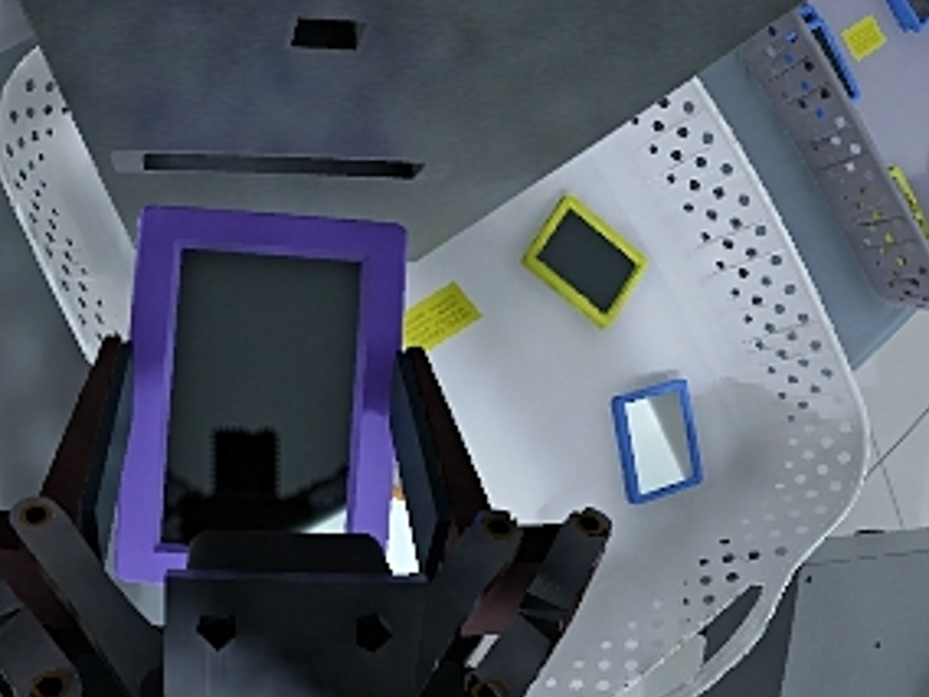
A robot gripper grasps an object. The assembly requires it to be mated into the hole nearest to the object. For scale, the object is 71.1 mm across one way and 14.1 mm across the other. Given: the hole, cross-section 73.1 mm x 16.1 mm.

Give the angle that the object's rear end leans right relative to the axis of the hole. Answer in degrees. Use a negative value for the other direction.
-3

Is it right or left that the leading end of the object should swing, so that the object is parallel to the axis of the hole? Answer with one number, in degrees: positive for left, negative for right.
3

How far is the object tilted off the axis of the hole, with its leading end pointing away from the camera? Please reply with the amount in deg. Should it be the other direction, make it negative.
-1

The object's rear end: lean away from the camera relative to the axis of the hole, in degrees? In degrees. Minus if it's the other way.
1

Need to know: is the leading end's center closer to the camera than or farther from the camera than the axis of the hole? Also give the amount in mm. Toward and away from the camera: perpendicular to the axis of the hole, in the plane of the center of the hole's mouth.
Unclear from this view: somewhere between 2 mm farther and 15 mm farther. A closer look or another angle would help.
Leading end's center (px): [274, 215]
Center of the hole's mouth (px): [283, 165]
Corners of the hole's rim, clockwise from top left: [140, 152], [428, 163], [413, 179], [144, 170]
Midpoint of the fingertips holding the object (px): [263, 361]
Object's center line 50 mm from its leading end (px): [261, 404]
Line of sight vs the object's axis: 78°
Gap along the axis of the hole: 12 mm
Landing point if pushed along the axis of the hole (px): [274, 174]
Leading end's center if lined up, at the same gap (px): [283, 208]
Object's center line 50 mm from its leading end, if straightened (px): [272, 405]
